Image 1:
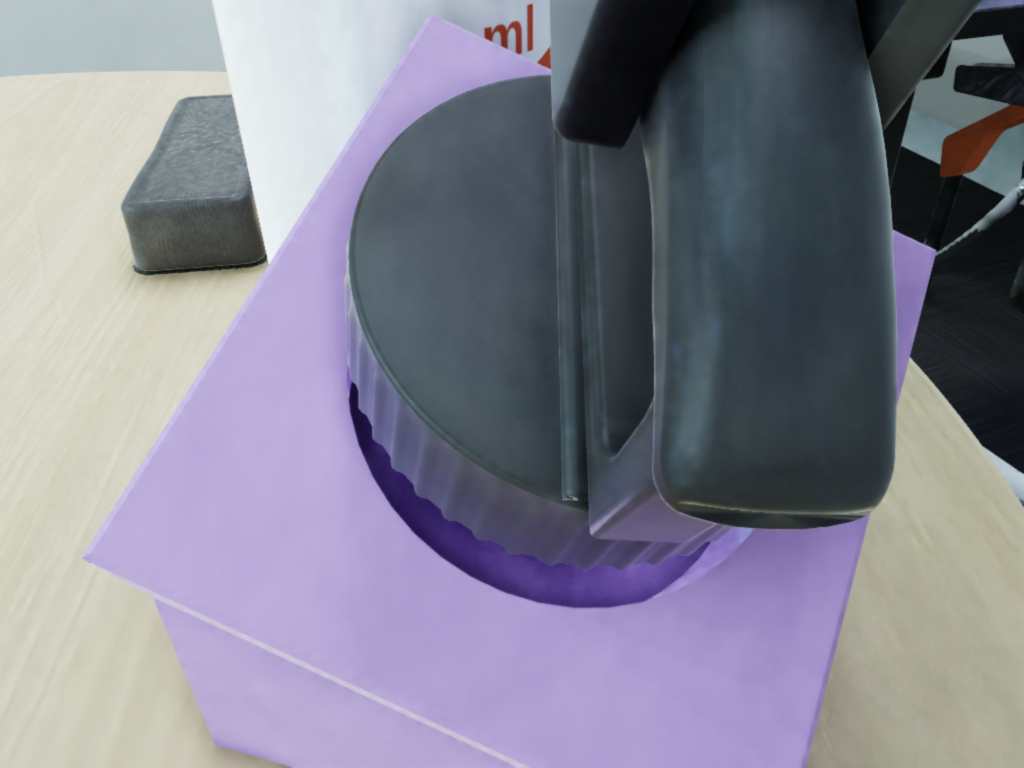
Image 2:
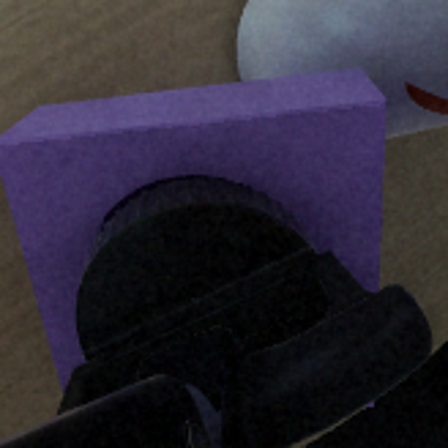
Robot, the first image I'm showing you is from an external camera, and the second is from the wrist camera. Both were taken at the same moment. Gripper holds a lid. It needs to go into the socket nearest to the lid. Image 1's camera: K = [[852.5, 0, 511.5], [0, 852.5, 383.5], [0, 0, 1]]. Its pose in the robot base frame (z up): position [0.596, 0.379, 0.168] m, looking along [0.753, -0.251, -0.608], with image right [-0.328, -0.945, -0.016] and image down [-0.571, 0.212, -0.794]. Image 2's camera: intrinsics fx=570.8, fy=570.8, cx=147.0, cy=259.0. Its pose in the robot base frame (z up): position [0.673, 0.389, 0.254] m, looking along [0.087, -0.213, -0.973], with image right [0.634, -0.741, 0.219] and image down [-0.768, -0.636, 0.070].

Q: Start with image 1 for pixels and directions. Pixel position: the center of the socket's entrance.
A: (577,374)
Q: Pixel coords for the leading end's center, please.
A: (580,345)
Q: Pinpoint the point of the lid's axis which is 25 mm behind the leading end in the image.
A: (629,241)
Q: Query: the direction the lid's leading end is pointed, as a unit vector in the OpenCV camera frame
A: [-0.17, 0.47, 0.87]
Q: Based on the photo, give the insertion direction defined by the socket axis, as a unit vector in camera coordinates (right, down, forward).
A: [-0.17, 0.35, 0.92]
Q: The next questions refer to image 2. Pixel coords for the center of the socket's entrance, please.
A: (197,283)
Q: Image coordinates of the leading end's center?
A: (200,288)
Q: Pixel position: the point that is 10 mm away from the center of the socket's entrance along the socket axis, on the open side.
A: (194,301)
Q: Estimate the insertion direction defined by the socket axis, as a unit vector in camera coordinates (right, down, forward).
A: [0.16, -0.48, 0.86]
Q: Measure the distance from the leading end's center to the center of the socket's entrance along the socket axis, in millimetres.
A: 5.8
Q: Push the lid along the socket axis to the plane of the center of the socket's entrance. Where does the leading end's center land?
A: (202,278)
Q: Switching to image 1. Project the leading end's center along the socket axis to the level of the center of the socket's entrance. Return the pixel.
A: (571,360)
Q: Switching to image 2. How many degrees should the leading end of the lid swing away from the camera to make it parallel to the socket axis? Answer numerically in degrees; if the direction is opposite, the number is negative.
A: -4
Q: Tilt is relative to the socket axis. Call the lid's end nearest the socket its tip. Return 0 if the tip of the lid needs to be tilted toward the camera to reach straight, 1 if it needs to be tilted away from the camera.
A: 0
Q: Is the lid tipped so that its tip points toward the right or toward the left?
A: Its tip points toward the left.
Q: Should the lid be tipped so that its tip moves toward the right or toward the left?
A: Its tip should move toward the right.
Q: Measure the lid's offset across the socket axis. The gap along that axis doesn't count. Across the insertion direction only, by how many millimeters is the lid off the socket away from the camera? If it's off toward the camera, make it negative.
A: -2.2 mm
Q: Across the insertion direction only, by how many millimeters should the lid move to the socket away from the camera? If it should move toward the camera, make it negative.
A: +2.2 mm
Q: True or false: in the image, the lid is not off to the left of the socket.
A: True
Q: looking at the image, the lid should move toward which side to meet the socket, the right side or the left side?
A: the left side
